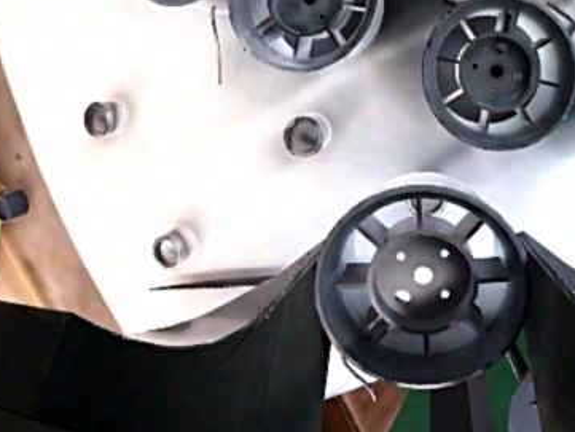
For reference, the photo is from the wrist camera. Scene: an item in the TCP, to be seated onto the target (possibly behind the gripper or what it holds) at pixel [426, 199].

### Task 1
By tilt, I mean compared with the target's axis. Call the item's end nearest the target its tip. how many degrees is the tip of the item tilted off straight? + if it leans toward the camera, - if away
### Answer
-6°
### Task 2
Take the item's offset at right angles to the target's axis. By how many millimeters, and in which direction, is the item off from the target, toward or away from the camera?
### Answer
5.7 mm away from the camera
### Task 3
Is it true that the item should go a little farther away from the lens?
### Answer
No
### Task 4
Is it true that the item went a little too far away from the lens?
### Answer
Yes
